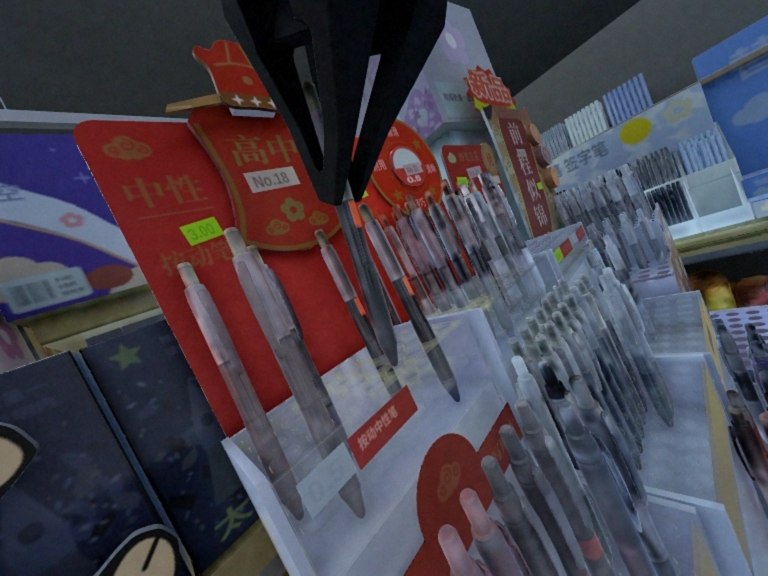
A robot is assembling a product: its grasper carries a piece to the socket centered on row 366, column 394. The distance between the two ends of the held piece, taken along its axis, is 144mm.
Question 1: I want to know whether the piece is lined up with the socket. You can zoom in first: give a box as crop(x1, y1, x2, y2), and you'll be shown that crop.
crop(360, 290, 460, 390)
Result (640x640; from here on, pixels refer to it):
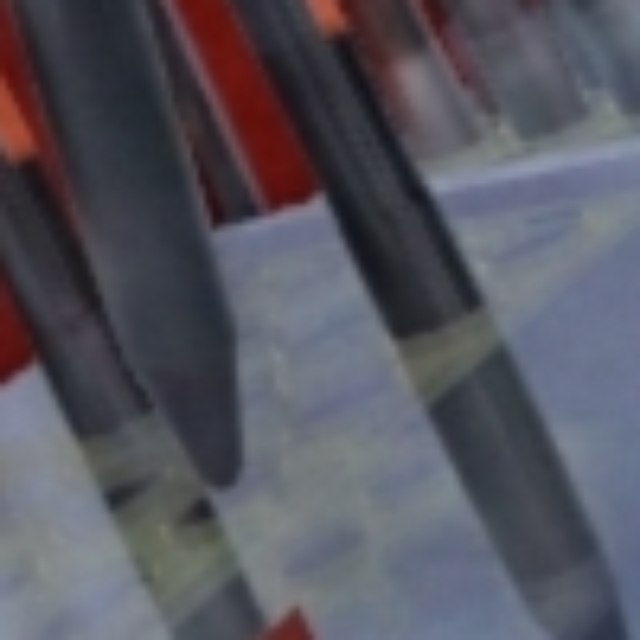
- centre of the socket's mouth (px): [222, 490]
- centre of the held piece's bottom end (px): [225, 483]
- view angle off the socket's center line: 71°
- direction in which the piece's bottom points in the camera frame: [0.29, 0.94, 0.18]
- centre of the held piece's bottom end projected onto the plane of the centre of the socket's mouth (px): [237, 509]
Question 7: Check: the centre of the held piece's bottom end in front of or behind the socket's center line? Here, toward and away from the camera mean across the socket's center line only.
in front
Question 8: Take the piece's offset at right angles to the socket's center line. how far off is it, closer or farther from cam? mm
closer, 6.1 mm
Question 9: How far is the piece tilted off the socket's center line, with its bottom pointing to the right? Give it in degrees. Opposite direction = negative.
-6
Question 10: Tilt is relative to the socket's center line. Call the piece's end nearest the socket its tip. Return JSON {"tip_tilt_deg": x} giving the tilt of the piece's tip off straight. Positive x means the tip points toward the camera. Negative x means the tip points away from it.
{"tip_tilt_deg": -7}
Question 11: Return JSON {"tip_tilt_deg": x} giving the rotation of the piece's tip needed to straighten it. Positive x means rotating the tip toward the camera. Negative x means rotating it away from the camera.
{"tip_tilt_deg": 7}
